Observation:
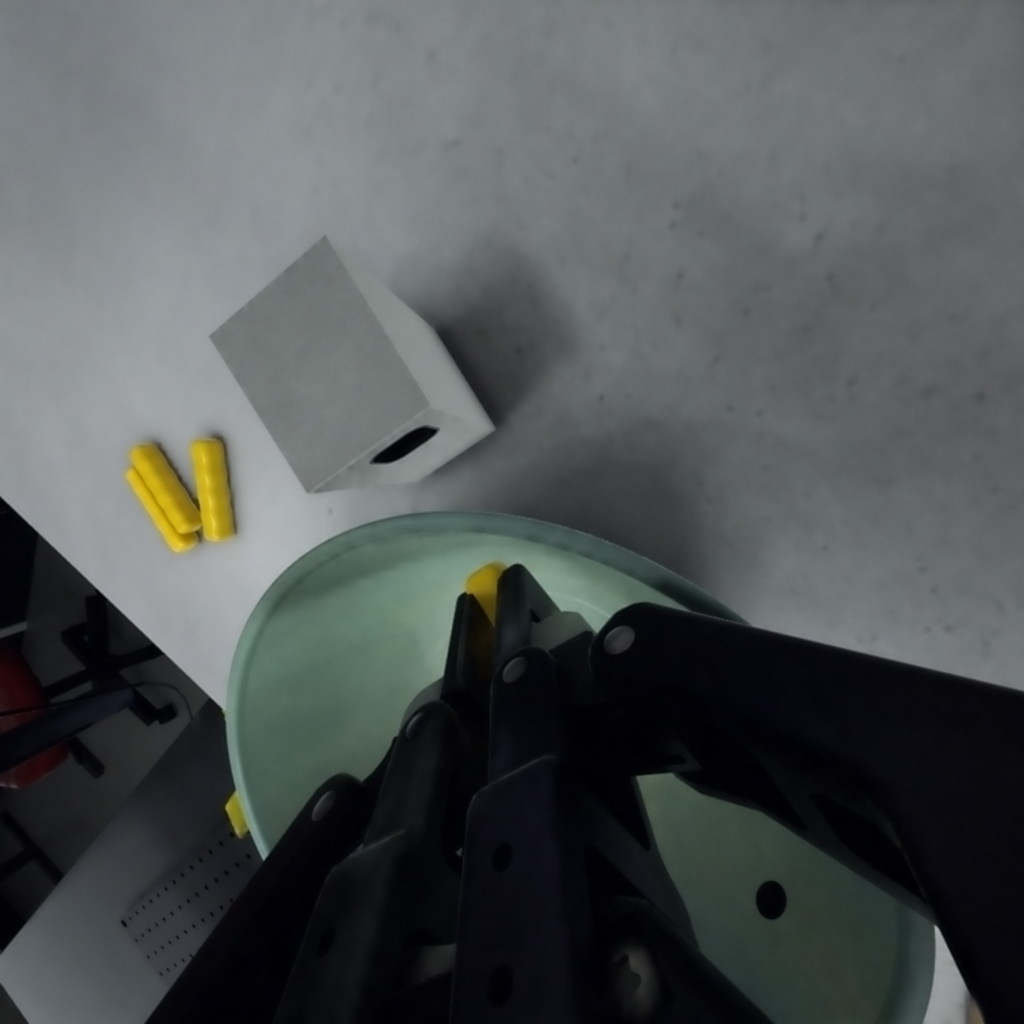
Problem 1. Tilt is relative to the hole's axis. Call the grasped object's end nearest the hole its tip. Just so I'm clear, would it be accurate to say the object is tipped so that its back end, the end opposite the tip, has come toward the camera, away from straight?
Yes
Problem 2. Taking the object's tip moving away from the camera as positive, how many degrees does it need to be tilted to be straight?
-7°
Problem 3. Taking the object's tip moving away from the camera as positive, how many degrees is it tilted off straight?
7°
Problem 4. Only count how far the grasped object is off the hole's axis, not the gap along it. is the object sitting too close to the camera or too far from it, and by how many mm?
too close to the camera, 2.3 mm
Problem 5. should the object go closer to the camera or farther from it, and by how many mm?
farther from the camera, 2.3 mm
